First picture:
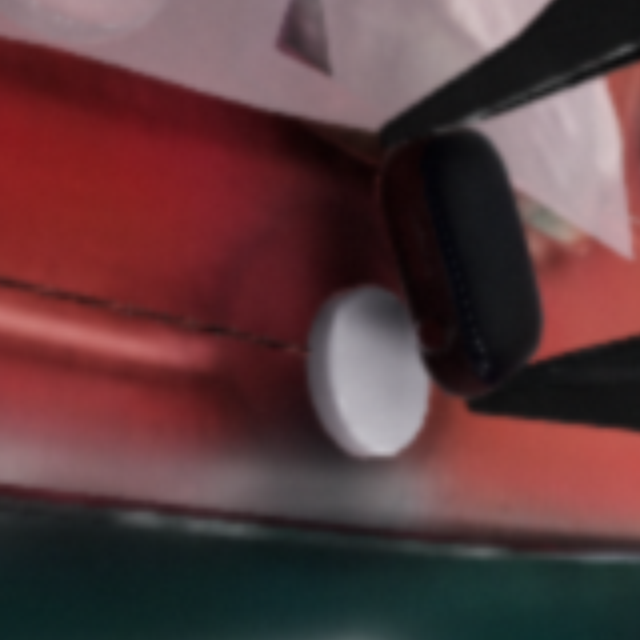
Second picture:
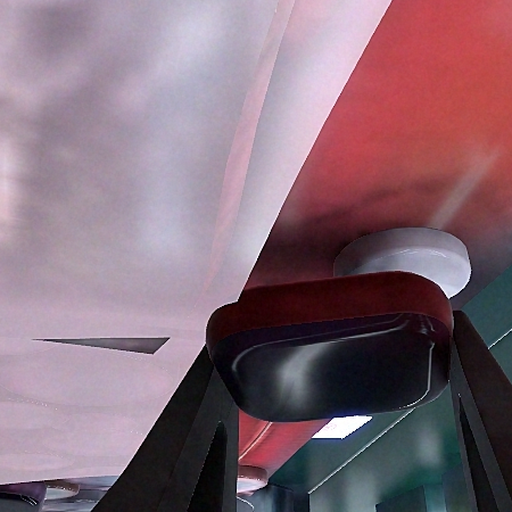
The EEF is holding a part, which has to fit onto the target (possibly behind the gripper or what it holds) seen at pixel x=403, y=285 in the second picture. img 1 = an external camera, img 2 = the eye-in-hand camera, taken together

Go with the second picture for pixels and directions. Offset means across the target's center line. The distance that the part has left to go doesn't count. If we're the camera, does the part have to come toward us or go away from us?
away from us
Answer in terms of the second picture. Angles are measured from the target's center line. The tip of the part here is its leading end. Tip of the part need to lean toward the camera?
Yes
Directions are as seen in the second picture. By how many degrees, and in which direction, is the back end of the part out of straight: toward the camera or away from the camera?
7°, toward the camera
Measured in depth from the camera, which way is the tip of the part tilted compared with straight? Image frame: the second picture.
Away from the camera
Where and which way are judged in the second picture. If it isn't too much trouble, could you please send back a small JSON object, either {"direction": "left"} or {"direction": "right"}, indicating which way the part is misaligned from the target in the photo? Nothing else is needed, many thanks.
{"direction": "left"}
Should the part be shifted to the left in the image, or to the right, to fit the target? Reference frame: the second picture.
It should be shifted to the right.
